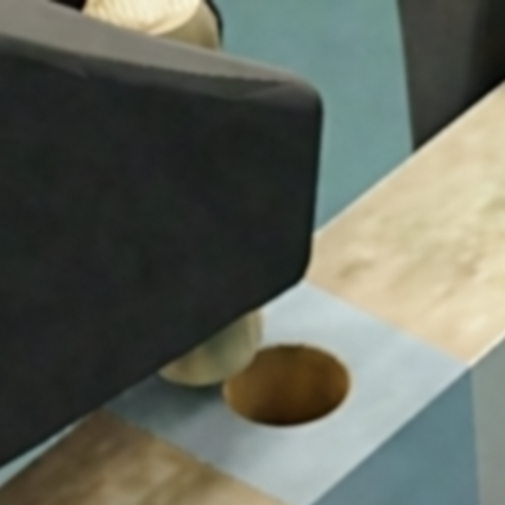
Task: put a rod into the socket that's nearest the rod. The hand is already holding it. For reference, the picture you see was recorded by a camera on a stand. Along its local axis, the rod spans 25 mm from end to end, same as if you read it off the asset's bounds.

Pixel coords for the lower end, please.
(203, 353)

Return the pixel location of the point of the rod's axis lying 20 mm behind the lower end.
(154, 77)

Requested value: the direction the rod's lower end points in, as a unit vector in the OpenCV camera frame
[0.02, 0.72, 0.69]

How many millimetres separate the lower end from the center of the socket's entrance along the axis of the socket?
2 mm

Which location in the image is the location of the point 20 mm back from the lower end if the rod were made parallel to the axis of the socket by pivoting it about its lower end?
(173, 87)

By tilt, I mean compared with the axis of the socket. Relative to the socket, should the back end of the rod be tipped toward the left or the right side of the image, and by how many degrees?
Toward the right side, 3 degrees

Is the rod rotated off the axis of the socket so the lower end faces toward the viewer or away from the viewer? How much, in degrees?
toward, 3°

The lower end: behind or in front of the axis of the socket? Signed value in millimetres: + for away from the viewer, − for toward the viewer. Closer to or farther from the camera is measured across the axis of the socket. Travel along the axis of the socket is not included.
2

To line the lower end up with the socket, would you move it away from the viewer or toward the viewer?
toward
